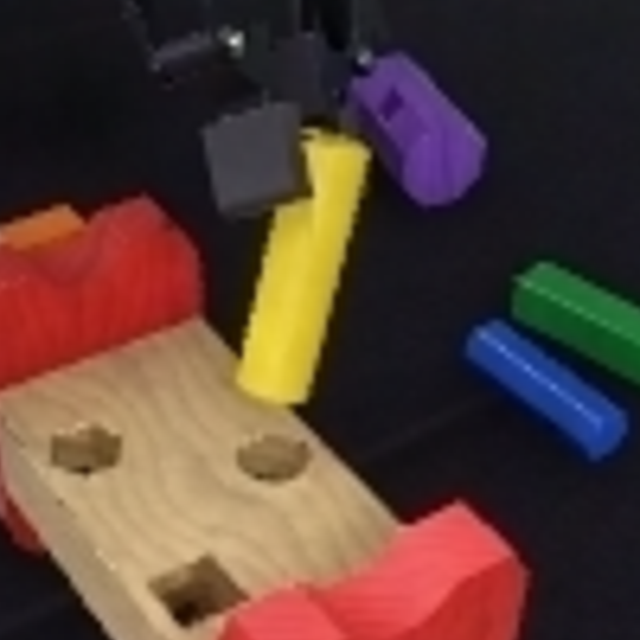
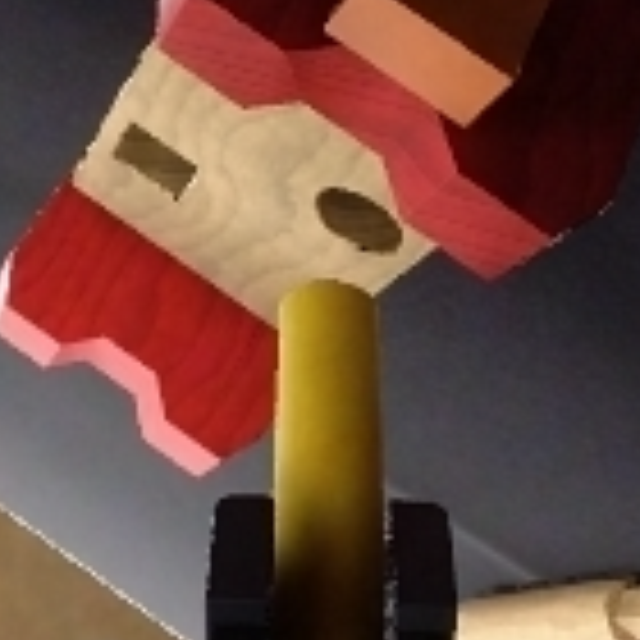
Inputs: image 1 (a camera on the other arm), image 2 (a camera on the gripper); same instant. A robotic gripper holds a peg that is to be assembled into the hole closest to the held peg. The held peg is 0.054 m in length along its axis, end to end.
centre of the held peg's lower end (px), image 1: (271, 392)
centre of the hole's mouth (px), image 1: (273, 457)
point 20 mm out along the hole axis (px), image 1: (272, 388)
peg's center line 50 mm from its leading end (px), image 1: (328, 159)
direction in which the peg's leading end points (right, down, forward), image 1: [-0.24, 0.87, 0.43]
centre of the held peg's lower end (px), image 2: (329, 302)
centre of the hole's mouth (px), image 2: (358, 221)
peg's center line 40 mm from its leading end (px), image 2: (327, 575)
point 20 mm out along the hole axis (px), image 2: (305, 320)
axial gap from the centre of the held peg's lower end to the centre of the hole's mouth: 16.4 mm
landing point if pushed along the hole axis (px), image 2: (371, 221)
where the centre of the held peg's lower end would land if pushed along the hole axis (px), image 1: (272, 448)
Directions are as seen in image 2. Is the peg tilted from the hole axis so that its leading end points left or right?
left
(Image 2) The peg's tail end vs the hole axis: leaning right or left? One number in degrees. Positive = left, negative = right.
-24.4
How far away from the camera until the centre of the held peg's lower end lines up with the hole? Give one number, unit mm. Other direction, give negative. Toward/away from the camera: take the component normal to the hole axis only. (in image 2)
2.4
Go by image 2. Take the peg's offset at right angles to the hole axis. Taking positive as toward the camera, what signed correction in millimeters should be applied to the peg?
-2.4 mm
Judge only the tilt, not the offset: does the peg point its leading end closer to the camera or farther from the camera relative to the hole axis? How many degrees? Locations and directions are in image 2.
farther, 6.3°
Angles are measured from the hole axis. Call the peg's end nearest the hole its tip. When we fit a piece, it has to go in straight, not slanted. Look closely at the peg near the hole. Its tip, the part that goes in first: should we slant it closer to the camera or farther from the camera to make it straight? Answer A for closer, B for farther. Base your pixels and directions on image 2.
A
